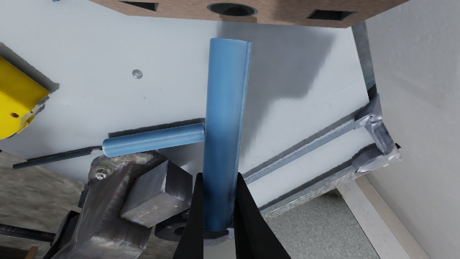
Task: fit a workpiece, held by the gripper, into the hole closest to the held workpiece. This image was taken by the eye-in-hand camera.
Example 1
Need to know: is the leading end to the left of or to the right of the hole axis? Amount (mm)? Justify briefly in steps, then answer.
Leading end at [231, 41], hole at [232, 10]
Gap along the axis ≈ 14.4 mm
Pushed straight in, it lands at [233, 8]
Its miss has a component of 1.1 px right
Scale that way ≈ 2.04 px/mm
Offset = 1.1 / 2.04 = 0.5 mm
Answer: right, 0.5 mm
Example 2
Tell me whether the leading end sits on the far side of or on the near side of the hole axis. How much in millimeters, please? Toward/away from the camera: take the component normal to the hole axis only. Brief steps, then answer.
Leading end at [231, 41], hole at [232, 10]
Gap along the axis ≈ 14.4 mm
Pushed straight in, it lands at [233, 8]
Its miss has a component of 1.6 px to the near side
Scale that way ≈ 0.52 px/mm
Offset = 1.6 / 0.52 = 3.1 mm
Answer: near side, 3.1 mm
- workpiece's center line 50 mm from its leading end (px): [223, 134]
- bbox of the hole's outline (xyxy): [209, 3, 254, 15]
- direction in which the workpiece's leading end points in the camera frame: [0.09, -0.95, -0.31]
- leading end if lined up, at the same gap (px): [230, 41]
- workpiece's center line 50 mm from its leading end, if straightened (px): [224, 134]
